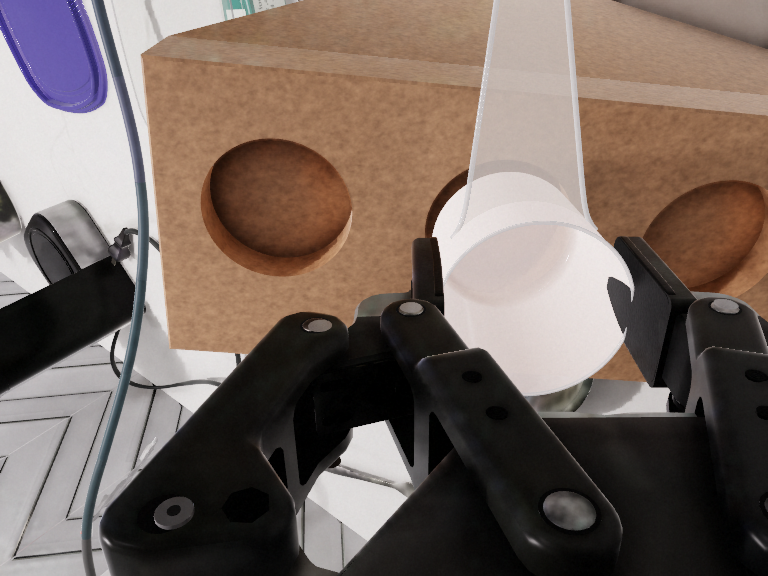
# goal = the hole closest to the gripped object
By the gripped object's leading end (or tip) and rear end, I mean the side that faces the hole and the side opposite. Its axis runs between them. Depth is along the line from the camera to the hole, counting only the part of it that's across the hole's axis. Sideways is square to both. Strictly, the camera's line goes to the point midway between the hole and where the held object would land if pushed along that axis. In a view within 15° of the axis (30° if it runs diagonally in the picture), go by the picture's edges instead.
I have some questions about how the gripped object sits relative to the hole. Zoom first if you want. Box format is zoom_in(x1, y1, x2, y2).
zoom_in(390, 120, 710, 440)
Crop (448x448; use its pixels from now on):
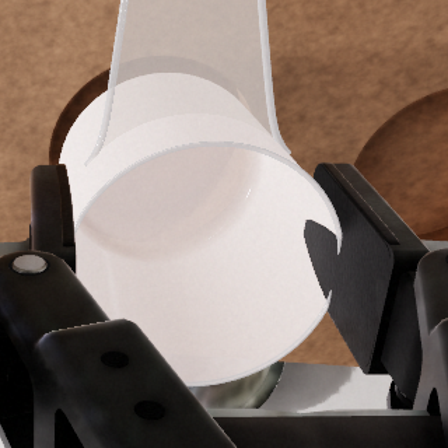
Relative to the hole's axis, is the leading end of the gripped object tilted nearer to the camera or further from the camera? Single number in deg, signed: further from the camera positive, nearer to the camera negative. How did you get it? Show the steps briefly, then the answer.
If it were straight, the gripped object would be seen about 29° from end-on
It's seen about 24° from end-on
Its rear end leans 29 - 24 = 5° nearer to the camera, so its leading end points further from the camera
Answer: 5
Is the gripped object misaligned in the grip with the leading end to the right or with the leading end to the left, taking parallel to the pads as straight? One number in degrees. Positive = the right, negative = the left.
-1
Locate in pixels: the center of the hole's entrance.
x=151, y=154
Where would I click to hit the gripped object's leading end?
x=158, y=166
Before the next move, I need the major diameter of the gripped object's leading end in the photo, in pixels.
199 px
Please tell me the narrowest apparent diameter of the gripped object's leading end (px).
177 px
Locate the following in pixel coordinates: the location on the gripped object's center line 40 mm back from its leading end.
x=192, y=251
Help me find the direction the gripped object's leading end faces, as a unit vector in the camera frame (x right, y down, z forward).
[0.01, -0.45, 0.89]
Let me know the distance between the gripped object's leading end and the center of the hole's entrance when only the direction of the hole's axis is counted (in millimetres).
6.1 mm
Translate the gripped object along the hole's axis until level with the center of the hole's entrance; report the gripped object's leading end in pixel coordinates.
x=153, y=154
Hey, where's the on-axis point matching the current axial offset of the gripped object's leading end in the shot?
x=156, y=166
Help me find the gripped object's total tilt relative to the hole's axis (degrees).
5°
